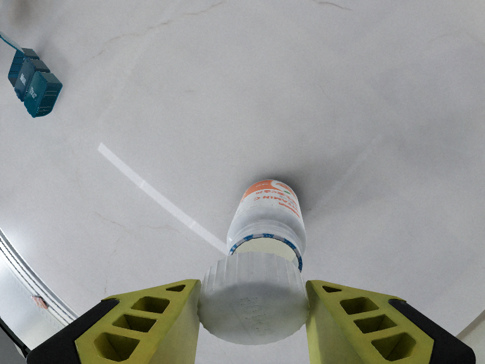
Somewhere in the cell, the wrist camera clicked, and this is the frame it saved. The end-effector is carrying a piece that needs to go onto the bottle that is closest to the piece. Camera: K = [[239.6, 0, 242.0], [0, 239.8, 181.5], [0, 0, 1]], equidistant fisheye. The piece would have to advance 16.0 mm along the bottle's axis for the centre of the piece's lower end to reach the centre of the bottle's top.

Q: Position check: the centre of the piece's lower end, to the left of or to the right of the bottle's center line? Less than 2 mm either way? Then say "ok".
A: left

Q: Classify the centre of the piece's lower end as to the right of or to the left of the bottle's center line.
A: left

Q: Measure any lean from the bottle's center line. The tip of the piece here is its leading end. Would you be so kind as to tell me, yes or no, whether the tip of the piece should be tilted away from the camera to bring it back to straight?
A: Yes

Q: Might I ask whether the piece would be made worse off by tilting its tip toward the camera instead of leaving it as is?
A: Yes

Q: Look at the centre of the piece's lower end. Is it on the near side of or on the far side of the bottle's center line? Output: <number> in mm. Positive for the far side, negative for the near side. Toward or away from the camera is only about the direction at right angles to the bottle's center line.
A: 1

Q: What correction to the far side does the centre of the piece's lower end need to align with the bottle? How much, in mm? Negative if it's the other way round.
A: -1

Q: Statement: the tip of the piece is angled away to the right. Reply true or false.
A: false

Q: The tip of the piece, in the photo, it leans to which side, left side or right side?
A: left

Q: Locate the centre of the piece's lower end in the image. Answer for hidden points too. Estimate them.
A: (253,290)

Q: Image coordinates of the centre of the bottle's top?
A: (264,267)

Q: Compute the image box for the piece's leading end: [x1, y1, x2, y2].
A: [202, 250, 303, 320]

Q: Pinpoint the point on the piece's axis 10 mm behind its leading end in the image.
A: (253,308)

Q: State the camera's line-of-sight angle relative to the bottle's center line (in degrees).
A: 37

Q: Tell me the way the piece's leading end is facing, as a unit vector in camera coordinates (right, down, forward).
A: [0.02, -0.35, 0.94]

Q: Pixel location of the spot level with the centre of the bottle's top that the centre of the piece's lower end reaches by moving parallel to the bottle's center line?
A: (256,267)

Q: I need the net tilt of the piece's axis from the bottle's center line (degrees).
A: 8
